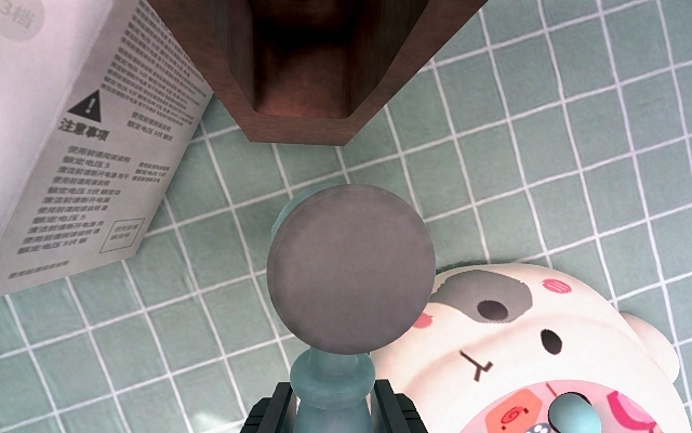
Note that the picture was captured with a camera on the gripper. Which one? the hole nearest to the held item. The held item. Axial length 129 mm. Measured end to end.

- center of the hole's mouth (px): [307, 77]
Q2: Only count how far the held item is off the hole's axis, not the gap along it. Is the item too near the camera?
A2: No
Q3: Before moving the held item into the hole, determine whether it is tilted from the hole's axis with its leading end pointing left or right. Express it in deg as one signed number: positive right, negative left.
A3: 0
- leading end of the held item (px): [332, 183]
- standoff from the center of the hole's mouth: 29.7 mm
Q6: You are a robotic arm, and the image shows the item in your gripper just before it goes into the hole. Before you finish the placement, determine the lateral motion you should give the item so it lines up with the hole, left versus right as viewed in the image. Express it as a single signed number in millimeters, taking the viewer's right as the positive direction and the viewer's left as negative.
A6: -7.4 mm
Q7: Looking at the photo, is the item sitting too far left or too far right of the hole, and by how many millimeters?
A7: Too far right, 7.4 mm
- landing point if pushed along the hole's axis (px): [333, 85]
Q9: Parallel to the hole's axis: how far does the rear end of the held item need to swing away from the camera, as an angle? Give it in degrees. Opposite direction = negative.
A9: -1
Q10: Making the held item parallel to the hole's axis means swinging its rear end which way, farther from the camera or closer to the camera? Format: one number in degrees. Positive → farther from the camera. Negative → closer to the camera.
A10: -1
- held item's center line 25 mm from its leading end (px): [332, 261]
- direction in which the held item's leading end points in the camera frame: [0.01, -1.00, -0.08]
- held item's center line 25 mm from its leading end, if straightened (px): [332, 262]
